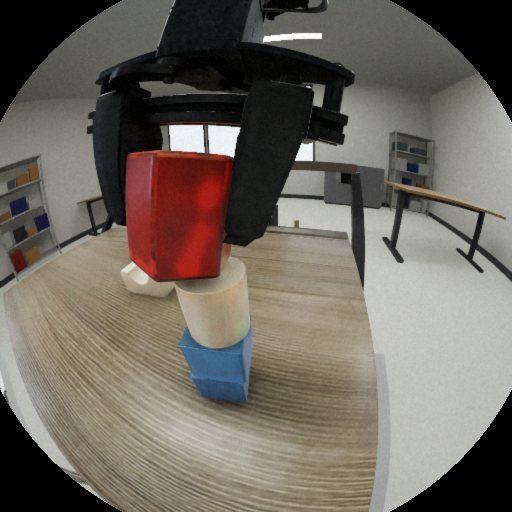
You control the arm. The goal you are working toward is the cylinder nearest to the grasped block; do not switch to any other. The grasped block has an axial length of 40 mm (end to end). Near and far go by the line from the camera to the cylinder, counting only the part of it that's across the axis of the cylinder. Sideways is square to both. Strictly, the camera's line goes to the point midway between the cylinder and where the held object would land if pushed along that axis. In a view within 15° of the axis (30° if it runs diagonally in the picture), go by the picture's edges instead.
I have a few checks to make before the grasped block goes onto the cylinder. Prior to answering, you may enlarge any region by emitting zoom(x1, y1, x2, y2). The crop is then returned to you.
zoom(110, 120, 310, 320)
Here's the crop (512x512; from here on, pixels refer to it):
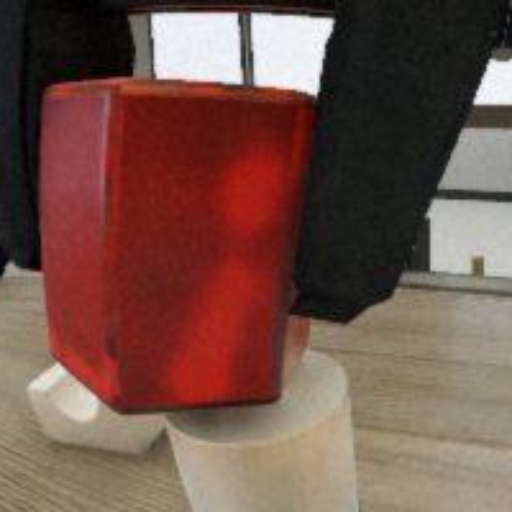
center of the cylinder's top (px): (253, 386)
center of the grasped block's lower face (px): (182, 354)
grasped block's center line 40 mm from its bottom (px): (196, 88)
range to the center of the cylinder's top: 7.8 cm
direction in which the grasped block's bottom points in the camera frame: [-0.16, 0.90, 0.41]
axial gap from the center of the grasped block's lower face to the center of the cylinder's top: 4.3 mm
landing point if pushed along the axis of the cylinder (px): (187, 378)
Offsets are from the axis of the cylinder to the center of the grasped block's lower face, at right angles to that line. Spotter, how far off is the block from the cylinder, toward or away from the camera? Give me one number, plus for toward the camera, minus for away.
-6.9 mm
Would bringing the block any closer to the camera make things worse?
No
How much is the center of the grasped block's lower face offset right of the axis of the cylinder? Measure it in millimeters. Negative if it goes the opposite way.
-9.9
